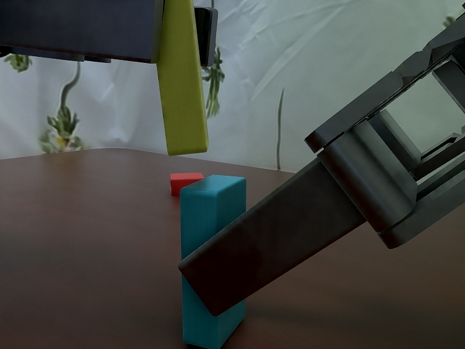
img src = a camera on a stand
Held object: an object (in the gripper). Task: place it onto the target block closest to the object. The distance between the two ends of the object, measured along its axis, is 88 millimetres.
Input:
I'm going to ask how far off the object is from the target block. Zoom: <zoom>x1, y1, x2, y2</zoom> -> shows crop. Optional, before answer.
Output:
<zoom>80, 0, 340, 260</zoom>
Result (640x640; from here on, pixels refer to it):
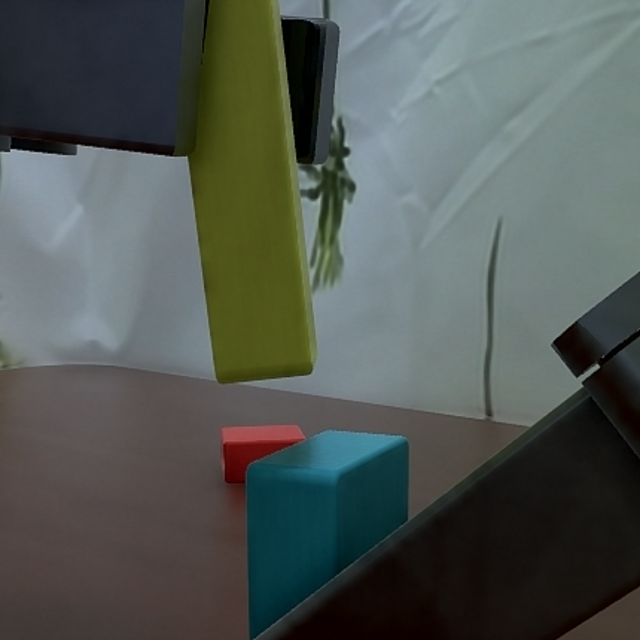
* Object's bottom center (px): (271, 370)
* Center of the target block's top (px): (332, 448)
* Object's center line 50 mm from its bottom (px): (229, 15)
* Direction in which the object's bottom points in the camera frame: [0.10, 0.98, 0.16]
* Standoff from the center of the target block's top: 12 mm
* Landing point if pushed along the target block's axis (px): (273, 448)
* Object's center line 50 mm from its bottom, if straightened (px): (262, 11)
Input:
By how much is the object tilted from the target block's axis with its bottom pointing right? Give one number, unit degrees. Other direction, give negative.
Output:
+5
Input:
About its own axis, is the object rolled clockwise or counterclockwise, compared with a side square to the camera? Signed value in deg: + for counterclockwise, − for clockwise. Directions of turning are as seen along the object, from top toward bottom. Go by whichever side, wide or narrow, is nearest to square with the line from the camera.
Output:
-4
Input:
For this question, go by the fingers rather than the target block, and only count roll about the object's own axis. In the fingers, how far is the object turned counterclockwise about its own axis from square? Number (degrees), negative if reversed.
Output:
+25
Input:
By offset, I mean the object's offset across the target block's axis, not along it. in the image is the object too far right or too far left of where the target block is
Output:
too far left
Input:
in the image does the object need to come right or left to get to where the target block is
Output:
right
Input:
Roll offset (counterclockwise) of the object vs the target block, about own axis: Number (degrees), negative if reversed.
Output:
+24
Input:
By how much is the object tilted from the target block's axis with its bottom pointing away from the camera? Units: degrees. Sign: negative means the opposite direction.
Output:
-2
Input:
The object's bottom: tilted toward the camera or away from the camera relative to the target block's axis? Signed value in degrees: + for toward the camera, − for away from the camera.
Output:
+2
